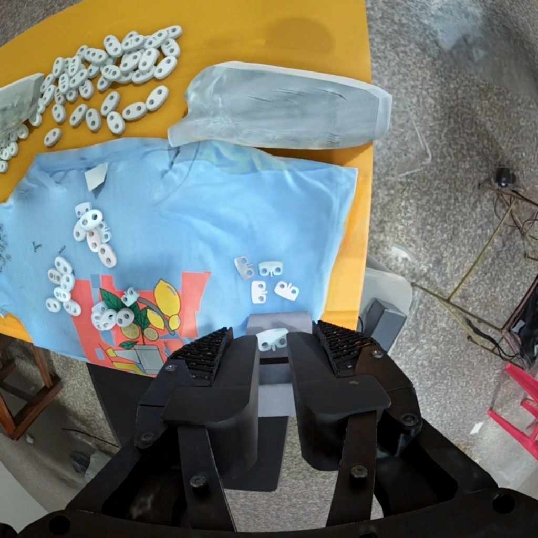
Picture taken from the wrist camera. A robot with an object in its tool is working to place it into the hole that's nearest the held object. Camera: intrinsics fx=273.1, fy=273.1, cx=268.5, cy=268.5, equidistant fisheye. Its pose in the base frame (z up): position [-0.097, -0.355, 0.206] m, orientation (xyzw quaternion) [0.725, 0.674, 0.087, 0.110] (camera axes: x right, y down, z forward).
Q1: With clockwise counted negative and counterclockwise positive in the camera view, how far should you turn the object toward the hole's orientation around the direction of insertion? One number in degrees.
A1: -17.4°
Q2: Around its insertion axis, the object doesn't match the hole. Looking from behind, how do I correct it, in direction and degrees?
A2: Clockwise by 17.4°
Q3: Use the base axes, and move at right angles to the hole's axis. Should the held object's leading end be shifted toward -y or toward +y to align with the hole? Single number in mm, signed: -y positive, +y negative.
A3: 2.1
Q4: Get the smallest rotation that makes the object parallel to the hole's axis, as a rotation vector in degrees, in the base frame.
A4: [0, 3, 0]
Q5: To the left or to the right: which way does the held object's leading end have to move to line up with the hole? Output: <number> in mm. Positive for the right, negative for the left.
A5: -2.0
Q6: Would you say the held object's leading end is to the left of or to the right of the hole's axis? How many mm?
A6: right, 2.0 mm
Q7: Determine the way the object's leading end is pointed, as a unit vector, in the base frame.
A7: [1.00, -0.01, 0.06]
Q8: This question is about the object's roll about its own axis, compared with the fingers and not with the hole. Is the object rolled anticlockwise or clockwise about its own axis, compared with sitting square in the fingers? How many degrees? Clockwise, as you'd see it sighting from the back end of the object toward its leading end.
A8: anticlockwise, 15.2 degrees
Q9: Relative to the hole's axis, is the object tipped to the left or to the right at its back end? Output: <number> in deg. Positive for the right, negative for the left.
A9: 0.6
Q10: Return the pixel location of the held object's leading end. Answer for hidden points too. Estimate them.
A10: (273, 349)
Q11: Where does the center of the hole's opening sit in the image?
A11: (270, 360)
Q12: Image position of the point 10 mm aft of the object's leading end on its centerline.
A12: (272, 334)
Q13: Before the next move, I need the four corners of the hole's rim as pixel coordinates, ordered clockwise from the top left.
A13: (253, 358), (288, 356), (289, 363), (252, 364)
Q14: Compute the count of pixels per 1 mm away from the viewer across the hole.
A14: 1.0
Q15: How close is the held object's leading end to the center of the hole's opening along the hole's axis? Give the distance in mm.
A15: 8.0 mm
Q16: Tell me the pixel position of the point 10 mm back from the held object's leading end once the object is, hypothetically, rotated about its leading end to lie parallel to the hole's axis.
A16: (272, 334)
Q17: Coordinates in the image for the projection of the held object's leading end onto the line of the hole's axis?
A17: (269, 349)
